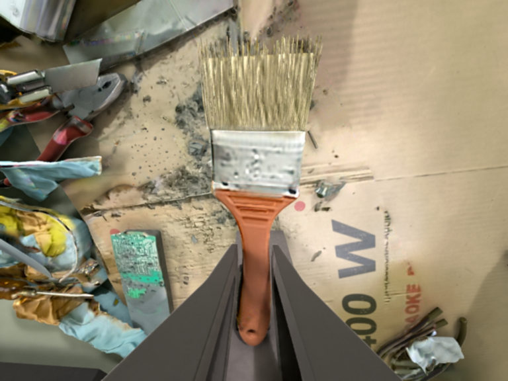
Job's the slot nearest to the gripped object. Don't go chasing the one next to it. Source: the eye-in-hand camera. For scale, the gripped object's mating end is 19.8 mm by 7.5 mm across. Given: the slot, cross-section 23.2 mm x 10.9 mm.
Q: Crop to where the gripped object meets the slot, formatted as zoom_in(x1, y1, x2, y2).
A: zoom_in(170, 201, 350, 381)
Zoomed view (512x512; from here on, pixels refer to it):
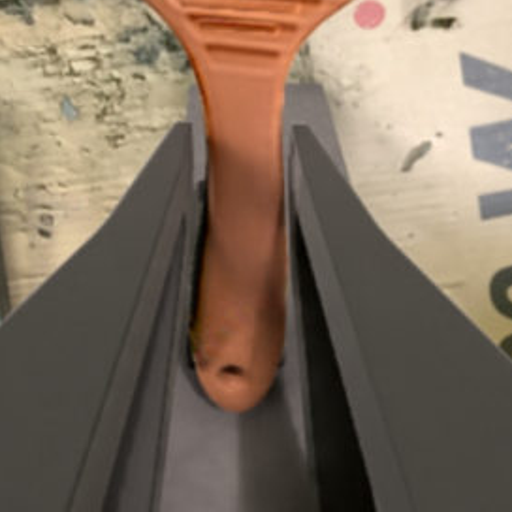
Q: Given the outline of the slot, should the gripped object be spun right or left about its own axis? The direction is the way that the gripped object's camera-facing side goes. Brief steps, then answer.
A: Across its leading end, its midline runs from x=219, y=396 to x=251, y=400
Matched to the slot, that would run from x=219, y=398 to x=251, y=398
So it's rolled about 8° left
So: Right
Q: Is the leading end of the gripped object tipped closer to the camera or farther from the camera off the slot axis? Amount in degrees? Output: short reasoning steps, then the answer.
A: If it were straight, the gripped object would be seen about 33° from end-on
It's seen about 34° from end-on
Its rear end leans 34 - 33 = 1° farther from the camera, so its leading end points closer to the camera
So: 1 deg closer
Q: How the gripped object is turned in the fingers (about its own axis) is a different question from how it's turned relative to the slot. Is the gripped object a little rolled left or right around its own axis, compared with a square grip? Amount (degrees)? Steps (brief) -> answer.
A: Across its leading end, its midline runs from x=219, y=396 to x=251, y=400
Square in the fingers, that would run from x=219, y=398 to x=251, y=398
So it's rolled about 6° left
So: 6 deg left
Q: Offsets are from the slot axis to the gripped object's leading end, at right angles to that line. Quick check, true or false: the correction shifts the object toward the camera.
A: False
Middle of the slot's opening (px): x=235, y=346
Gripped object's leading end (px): x=235, y=398
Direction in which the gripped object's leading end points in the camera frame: [-0.01, 0.94, 0.33]
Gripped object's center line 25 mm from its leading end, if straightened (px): x=237, y=313
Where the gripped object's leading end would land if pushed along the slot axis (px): x=235, y=399
